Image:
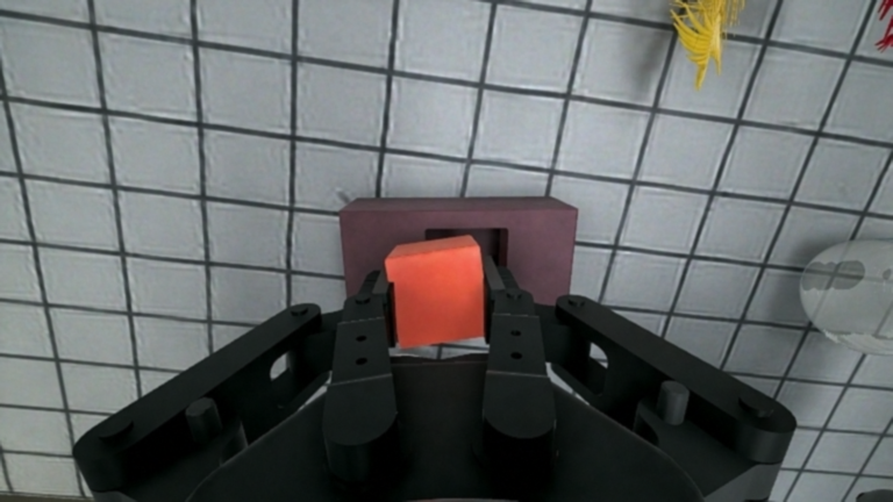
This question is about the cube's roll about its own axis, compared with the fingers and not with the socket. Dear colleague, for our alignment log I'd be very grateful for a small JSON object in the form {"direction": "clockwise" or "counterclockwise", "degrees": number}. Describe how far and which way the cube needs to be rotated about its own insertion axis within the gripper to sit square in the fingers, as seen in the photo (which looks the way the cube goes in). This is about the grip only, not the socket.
{"direction": "clockwise", "degrees": 6.6}
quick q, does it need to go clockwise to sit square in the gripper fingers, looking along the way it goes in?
yes
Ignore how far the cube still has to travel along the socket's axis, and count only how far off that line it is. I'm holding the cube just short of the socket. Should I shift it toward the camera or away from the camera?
I should shift it toward the camera.
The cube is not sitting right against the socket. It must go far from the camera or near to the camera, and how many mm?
Near to the camera, by 1.1 mm.
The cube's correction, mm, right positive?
13.2 mm
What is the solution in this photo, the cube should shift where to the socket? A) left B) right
B
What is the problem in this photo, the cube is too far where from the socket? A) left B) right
A
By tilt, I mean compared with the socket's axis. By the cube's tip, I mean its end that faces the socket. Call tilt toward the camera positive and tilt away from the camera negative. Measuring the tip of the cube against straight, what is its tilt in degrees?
-8.2°
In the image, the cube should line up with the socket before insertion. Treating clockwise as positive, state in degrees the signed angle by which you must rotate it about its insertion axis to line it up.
+7.8°
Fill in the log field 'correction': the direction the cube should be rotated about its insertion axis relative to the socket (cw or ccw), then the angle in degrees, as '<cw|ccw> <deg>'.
cw 7.8
